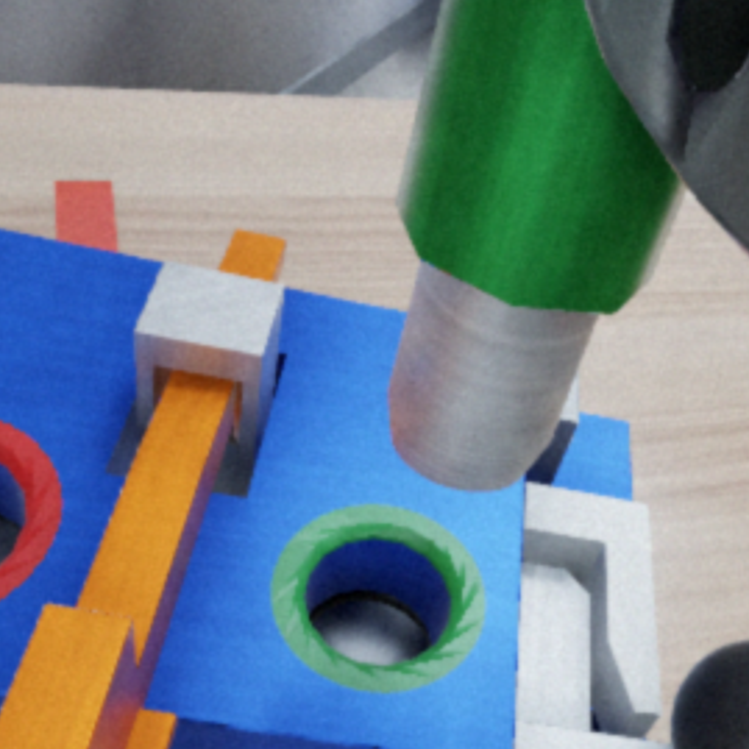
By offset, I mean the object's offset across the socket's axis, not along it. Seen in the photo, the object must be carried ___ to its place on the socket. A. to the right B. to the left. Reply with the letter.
B
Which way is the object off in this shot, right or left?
It's off to the right.
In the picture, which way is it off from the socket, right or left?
right
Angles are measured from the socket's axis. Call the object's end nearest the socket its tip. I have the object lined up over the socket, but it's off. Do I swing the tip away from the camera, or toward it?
Away from the camera.
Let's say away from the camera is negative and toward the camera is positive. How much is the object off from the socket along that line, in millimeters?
+1.3 mm
